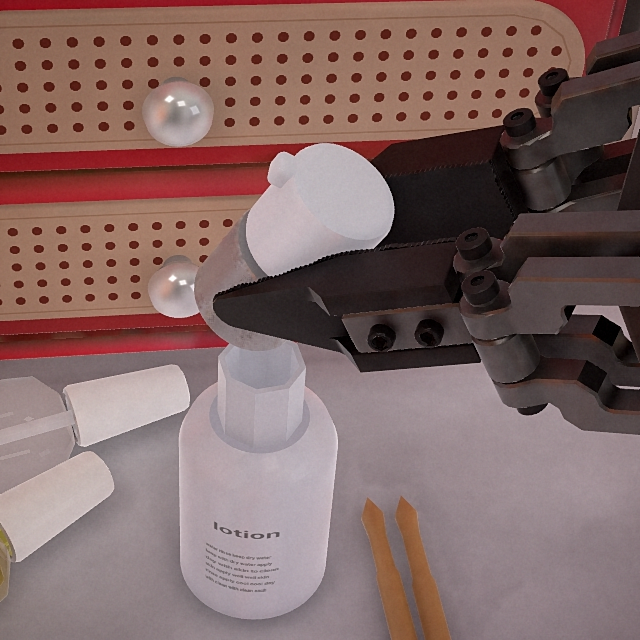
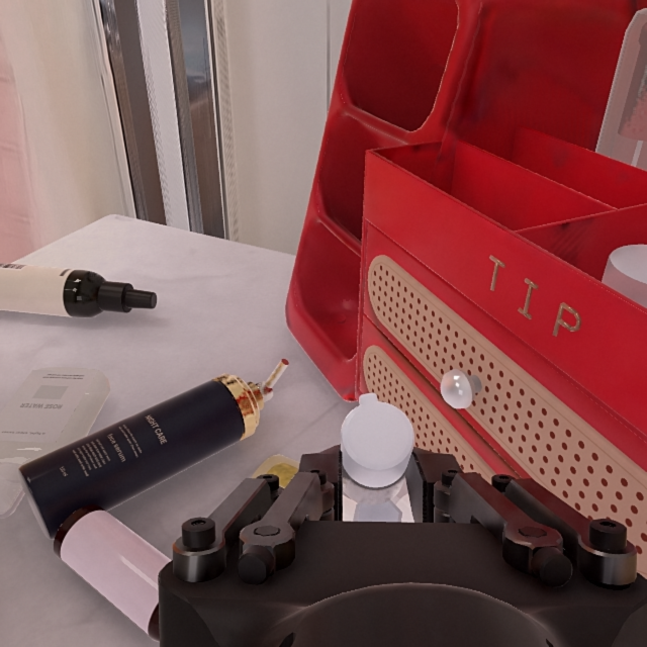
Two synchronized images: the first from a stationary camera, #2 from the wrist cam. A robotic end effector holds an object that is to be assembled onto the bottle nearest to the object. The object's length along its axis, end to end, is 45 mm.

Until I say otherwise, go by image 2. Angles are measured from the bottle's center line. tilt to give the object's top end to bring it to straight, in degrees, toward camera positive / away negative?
-28°
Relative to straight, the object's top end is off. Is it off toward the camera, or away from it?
toward
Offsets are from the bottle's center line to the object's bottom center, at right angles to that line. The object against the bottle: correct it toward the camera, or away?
toward the camera
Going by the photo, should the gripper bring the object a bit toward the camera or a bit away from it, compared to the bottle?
A bit toward the camera, 3 mm.
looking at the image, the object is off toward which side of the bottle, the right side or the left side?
the left side
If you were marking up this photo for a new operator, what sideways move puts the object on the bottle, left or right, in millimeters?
Right, 4 mm
